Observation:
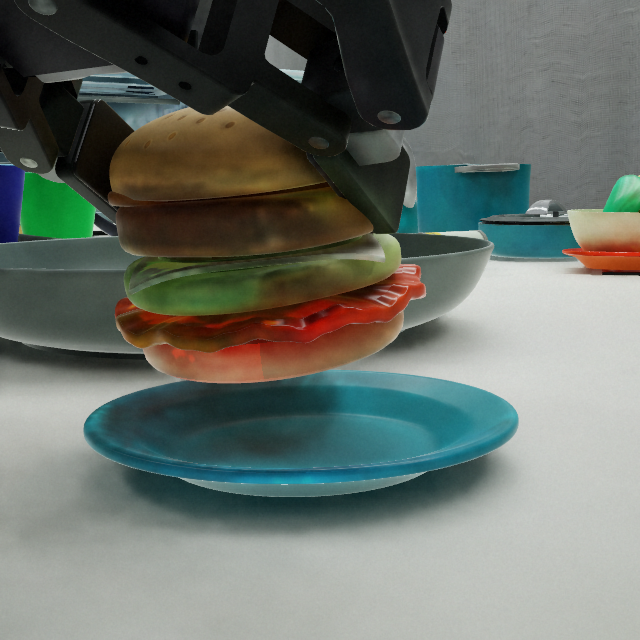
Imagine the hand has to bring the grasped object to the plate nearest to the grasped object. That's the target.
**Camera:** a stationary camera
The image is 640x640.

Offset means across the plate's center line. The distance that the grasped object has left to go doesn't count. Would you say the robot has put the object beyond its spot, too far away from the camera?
Yes

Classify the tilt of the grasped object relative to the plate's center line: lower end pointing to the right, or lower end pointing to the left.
Right

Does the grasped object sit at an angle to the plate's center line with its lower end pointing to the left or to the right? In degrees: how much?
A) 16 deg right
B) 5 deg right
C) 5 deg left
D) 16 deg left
B

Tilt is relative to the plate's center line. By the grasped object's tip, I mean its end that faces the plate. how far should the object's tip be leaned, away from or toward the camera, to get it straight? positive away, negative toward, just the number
-5°

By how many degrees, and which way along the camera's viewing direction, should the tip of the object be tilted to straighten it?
5° toward the camera

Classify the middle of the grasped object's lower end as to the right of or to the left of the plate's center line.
Left

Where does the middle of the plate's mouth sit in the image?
[301, 409]

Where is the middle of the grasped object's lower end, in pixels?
[273, 350]

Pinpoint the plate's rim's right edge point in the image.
[497, 403]

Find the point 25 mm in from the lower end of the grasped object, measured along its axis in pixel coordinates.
[262, 254]

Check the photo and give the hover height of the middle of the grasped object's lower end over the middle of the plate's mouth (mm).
10.1

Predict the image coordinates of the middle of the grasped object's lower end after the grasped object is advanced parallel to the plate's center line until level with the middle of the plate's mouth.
[274, 388]
